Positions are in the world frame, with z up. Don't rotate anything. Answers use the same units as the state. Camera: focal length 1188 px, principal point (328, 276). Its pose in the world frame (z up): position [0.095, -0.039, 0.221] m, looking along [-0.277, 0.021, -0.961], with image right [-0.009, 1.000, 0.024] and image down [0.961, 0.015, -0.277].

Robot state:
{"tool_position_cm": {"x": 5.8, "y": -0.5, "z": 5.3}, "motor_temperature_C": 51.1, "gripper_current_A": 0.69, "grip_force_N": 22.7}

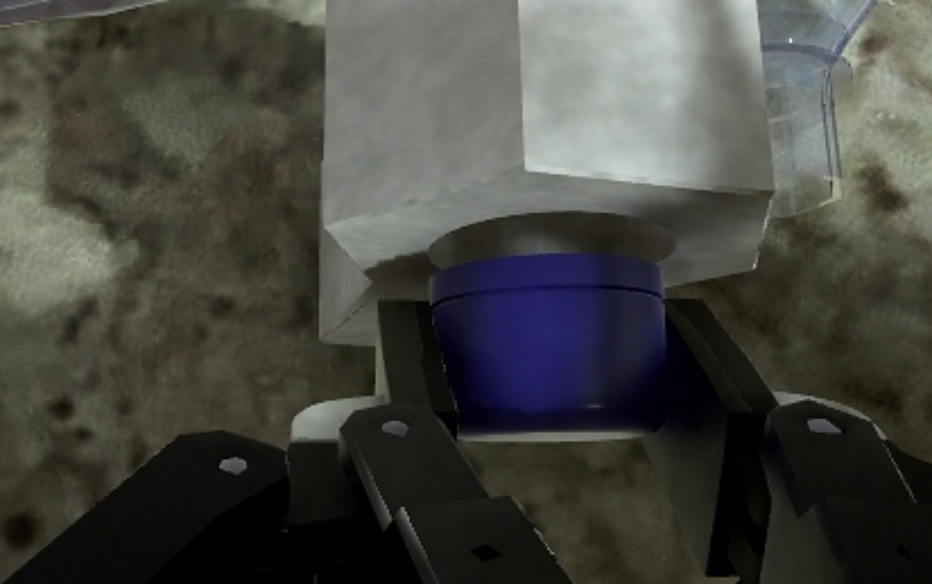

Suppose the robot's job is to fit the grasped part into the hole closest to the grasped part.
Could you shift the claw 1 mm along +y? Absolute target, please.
{"x": 5.8, "y": -0.4, "z": 5.3}
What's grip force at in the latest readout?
22.7 N
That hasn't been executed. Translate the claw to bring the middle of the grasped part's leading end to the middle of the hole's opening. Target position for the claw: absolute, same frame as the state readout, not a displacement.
{"x": 5.5, "y": -0.4, "z": 5.5}
